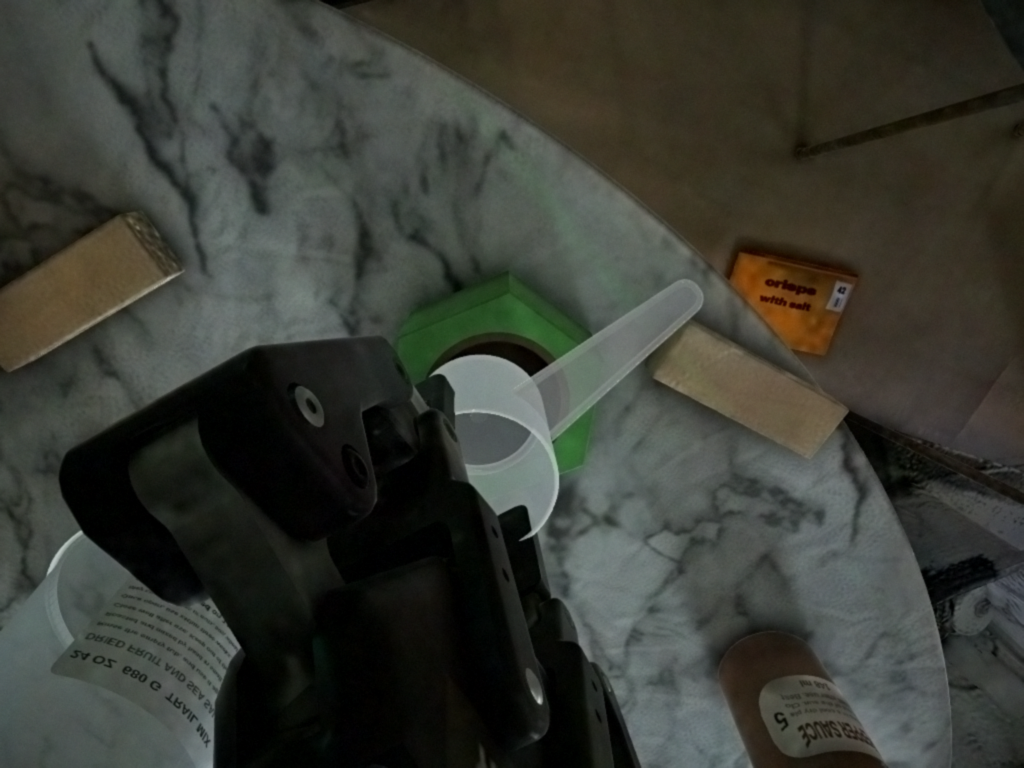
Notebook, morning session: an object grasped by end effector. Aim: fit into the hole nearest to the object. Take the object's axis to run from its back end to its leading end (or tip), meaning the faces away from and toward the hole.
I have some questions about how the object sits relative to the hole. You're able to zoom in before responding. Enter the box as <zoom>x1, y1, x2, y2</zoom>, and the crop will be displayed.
<zoom>360, 210, 660, 510</zoom>
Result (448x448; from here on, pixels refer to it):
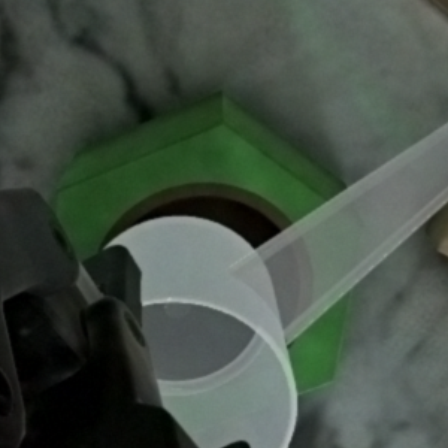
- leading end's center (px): [177, 305]
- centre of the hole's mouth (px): [201, 291]
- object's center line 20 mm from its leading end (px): [175, 344]
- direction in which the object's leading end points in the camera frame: [-0.03, -0.37, 0.93]
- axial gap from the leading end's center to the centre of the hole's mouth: 3.3 mm
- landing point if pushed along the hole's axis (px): [178, 299]
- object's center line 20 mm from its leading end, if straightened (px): [174, 344]

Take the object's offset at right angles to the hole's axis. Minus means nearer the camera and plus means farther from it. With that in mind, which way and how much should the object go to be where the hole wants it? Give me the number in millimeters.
-2.4 mm

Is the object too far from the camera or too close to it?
Too far from the camera, by 2.4 mm.

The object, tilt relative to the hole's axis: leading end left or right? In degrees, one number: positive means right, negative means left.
-1

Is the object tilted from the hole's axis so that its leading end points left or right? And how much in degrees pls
1 degree left

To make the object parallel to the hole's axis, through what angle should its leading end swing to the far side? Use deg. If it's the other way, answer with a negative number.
0
